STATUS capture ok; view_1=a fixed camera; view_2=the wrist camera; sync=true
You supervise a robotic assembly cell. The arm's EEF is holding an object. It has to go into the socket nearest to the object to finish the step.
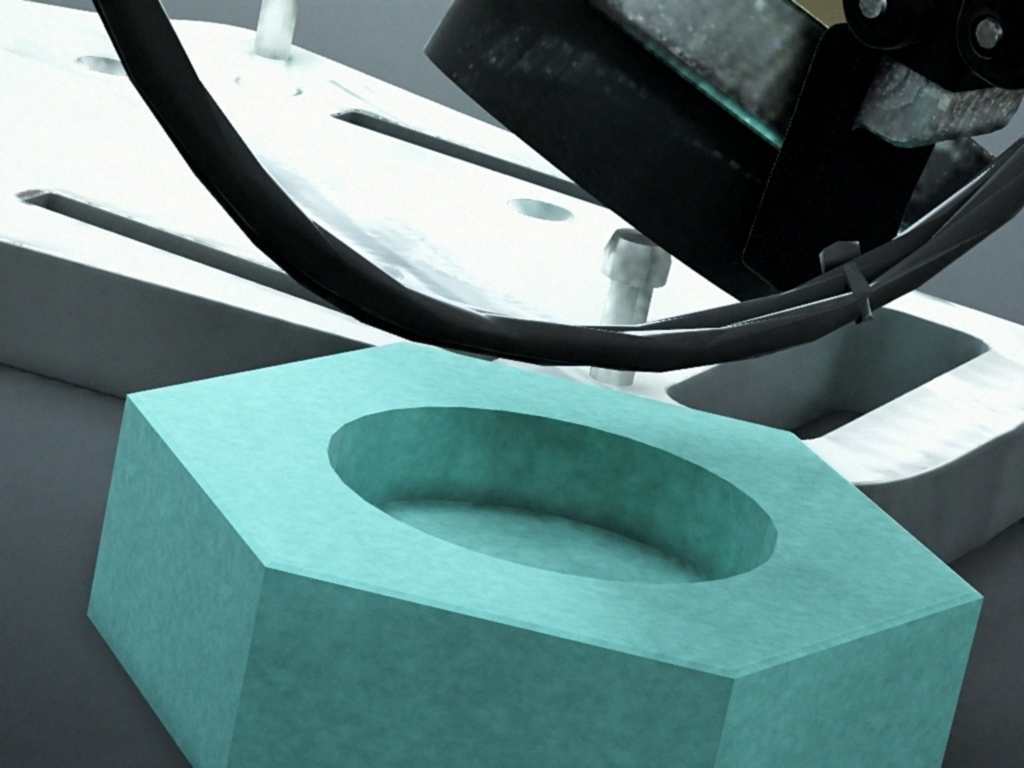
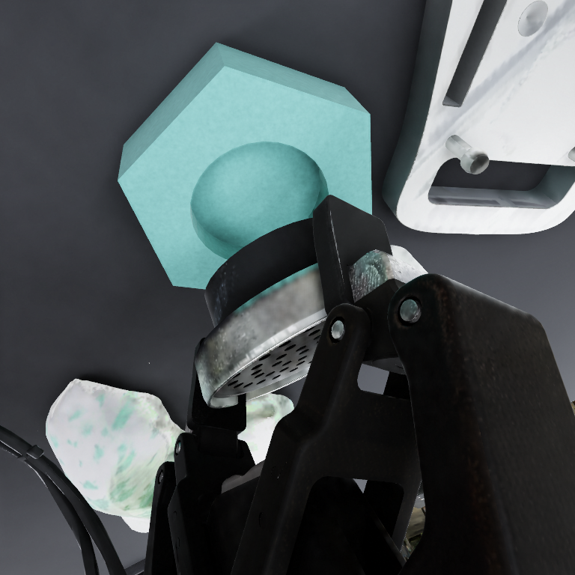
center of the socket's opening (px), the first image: [552, 491]
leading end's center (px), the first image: [595, 183]
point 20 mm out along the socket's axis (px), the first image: [580, 362]
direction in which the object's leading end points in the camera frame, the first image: [-0.60, 0.79, 0.11]
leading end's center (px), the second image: [278, 267]
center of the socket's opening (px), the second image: [261, 209]
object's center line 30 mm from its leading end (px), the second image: [314, 333]
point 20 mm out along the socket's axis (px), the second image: [268, 234]
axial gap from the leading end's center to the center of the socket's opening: 46.4 mm
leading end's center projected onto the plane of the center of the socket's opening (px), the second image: [259, 204]
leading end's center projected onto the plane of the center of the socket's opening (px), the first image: [530, 486]

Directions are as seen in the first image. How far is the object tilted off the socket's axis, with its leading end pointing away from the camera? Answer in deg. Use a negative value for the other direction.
-11

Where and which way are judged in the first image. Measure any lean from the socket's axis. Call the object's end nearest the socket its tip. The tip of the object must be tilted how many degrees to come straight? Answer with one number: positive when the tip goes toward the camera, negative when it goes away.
-11°

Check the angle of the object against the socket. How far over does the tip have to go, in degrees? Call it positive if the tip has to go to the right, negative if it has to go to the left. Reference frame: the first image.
+25°

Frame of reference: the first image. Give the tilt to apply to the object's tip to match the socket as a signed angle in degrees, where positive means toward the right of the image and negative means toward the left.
+25°

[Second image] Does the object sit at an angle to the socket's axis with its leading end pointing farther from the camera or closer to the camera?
closer

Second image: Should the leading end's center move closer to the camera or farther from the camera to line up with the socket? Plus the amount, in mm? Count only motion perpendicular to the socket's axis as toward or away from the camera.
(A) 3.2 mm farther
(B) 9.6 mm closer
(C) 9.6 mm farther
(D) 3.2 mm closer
A

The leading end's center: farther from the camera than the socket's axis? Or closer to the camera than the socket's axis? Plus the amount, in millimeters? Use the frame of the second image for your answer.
closer, 3.2 mm

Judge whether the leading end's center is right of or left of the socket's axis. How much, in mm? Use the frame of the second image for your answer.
left, 0.3 mm
